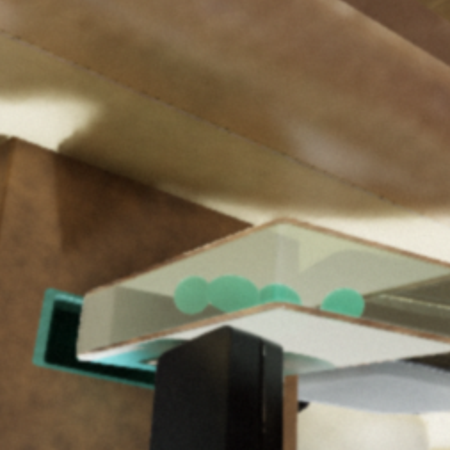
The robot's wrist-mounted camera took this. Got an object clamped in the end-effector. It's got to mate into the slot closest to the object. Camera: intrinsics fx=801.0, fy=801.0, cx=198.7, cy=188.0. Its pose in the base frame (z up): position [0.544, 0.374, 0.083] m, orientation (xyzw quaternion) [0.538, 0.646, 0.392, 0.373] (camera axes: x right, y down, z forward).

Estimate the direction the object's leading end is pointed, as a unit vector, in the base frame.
[0.91, -0.42, -0.04]
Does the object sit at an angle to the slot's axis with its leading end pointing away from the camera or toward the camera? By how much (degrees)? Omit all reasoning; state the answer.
6 deg away
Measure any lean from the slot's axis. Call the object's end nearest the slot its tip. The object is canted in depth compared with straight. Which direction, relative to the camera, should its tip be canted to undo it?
Toward the camera
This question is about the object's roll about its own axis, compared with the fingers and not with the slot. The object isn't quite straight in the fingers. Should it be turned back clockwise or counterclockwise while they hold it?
It should be turned back clockwise, 8 degrees.
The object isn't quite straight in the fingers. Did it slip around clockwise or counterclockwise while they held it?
It slipped around counterclockwise, 8 degrees.
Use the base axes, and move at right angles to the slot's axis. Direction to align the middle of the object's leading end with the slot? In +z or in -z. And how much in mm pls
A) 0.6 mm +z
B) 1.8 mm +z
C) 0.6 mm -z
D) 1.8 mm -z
B
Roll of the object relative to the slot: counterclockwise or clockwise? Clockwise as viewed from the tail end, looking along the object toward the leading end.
Counterclockwise
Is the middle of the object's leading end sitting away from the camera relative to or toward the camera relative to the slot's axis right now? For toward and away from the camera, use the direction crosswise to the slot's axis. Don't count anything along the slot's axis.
Away
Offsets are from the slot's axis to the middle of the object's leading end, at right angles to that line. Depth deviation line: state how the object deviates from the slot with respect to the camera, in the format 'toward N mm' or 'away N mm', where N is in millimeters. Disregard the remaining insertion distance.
away 4.6 mm
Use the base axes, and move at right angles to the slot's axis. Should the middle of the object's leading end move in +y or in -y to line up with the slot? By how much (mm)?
3.7 mm -y
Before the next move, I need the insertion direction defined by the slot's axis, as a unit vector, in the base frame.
[0.87, -0.50, 0.00]
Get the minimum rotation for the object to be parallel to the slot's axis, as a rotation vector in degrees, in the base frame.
[-1, -2, -5]
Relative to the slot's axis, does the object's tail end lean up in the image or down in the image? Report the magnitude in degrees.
0 deg
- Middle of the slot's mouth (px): (134, 347)
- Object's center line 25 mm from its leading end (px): (226, 323)
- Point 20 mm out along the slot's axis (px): (187, 333)
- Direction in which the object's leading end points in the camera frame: [-0.54, 0.28, 0.79]
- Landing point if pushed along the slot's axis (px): (150, 343)
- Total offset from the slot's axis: 4.6 mm
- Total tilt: 6 deg
